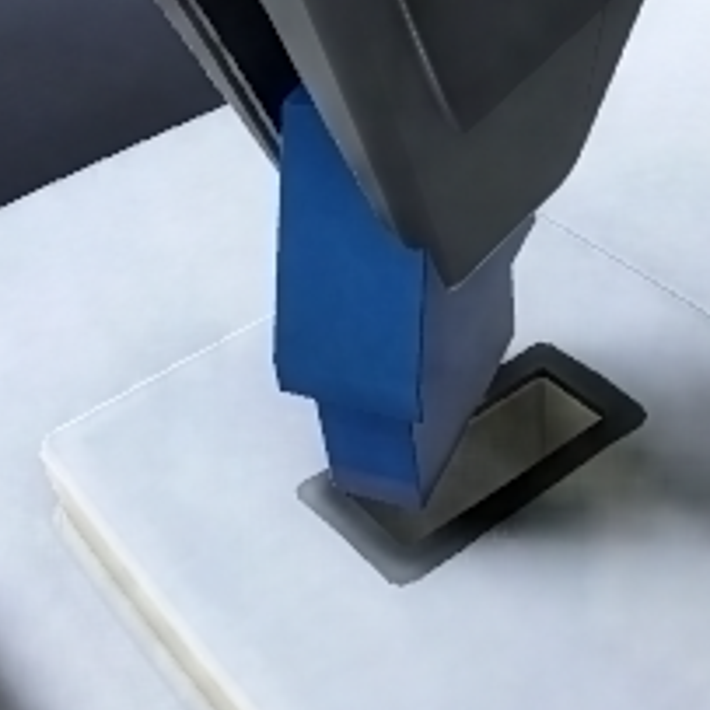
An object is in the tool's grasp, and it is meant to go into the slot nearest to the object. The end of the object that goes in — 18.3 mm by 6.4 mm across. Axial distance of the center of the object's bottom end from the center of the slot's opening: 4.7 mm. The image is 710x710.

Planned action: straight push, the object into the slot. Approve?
No. Roll the object 29° clockwise, as seen from its rear end. Shift the object 3.3 mm to the right. Then slide it straight in.
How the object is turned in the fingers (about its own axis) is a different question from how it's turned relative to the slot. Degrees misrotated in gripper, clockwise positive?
-27°
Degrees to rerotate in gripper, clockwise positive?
+27°
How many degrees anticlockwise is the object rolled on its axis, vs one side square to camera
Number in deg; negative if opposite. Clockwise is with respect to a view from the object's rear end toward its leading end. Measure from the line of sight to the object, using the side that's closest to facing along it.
-26
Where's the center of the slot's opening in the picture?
[478, 451]
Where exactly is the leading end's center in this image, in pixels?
[429, 406]
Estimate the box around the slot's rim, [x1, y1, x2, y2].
[340, 365, 610, 550]
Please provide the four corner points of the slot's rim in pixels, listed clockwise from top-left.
[340, 489], [541, 365], [610, 414], [405, 550]
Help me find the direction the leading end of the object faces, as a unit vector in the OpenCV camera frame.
[0.10, 0.73, 0.67]
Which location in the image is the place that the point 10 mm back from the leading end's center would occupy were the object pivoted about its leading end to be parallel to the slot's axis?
[419, 293]
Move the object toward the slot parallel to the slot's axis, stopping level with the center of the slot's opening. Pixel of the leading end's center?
[433, 453]
